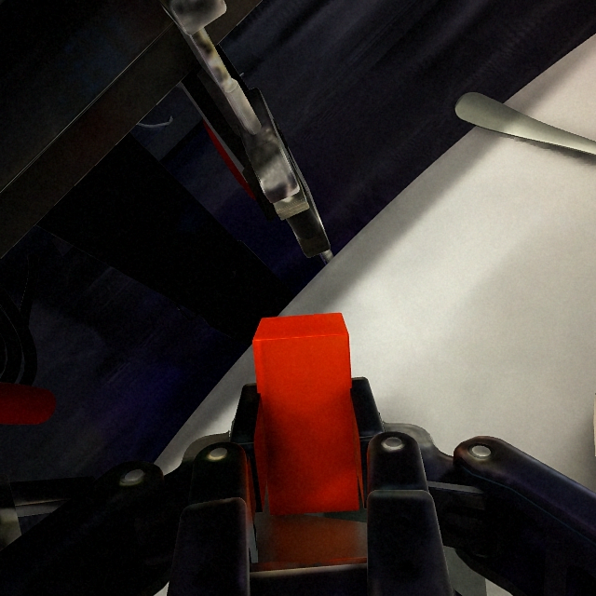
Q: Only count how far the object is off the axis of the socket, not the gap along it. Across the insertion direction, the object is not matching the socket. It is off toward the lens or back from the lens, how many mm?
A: Back from the lens, 2.1 mm.
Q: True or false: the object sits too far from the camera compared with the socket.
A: True
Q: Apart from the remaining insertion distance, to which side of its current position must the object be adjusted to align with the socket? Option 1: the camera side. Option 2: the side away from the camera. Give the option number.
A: 1
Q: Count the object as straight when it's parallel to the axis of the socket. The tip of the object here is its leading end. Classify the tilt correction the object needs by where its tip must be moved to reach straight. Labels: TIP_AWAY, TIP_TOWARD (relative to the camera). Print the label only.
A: TIP_TOWARD
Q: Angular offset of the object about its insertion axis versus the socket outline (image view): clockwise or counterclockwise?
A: counterclockwise
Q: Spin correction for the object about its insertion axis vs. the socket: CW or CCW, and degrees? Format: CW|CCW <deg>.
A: CW 17
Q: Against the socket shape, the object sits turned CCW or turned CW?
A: CCW
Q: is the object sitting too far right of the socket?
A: no
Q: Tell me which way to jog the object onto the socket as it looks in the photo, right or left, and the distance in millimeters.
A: Right, 12.9 millimeters
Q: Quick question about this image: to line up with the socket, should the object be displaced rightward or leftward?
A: It should be displaced rightward.
